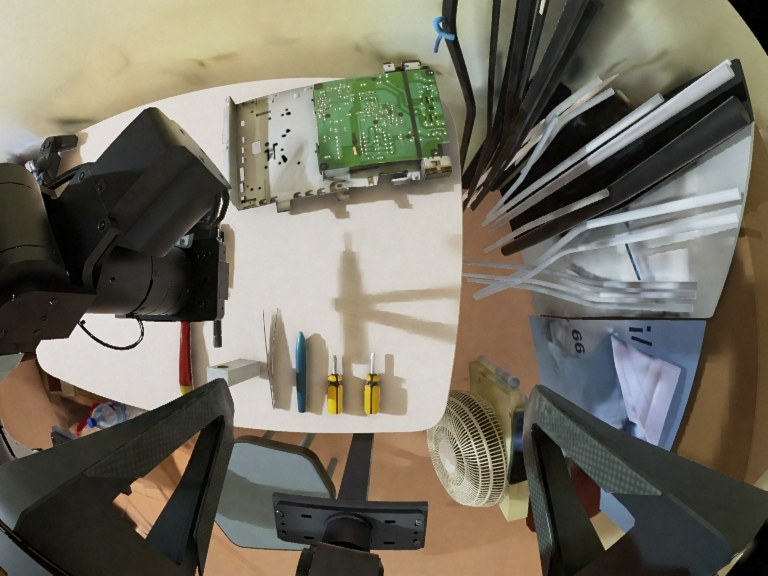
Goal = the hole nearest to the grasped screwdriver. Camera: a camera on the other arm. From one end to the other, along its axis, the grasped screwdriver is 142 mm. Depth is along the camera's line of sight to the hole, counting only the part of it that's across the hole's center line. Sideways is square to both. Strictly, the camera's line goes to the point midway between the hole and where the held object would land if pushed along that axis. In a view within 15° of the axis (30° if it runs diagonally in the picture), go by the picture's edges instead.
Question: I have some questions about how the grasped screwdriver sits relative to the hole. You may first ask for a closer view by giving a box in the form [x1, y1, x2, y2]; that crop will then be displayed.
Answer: [160, 290, 260, 390]
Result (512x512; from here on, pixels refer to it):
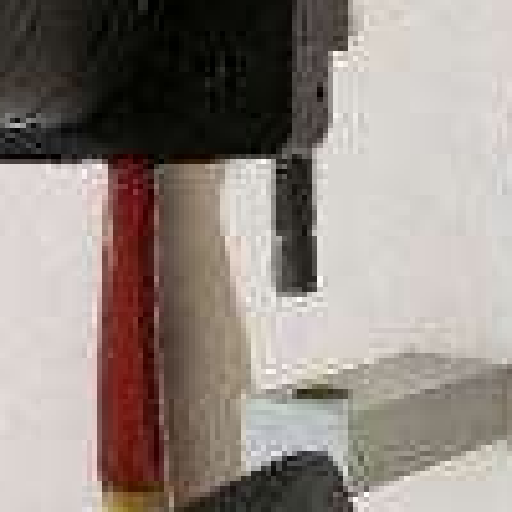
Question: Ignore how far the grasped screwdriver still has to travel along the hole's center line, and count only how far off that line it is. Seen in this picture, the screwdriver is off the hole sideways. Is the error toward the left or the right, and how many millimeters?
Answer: Toward the left, 6 mm
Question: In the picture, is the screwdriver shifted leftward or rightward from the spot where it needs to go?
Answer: It's shifted leftward.
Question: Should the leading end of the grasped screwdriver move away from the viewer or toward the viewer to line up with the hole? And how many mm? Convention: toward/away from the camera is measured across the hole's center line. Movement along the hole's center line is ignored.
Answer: Hard to tell from this view: somewhere between 9 mm toward and 13 mm away. I'd look again from closer, or from another side.
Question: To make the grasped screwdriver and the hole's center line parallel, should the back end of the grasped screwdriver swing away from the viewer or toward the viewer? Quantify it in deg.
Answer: Toward, 2.2 deg
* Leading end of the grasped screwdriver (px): (295, 293)
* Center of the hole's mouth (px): (324, 393)
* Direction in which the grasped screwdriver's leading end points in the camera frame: [0.01, 1.00, -0.05]
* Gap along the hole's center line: 23 mm
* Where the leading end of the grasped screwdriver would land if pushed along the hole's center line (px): (298, 399)
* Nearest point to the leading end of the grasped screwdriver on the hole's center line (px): (322, 289)
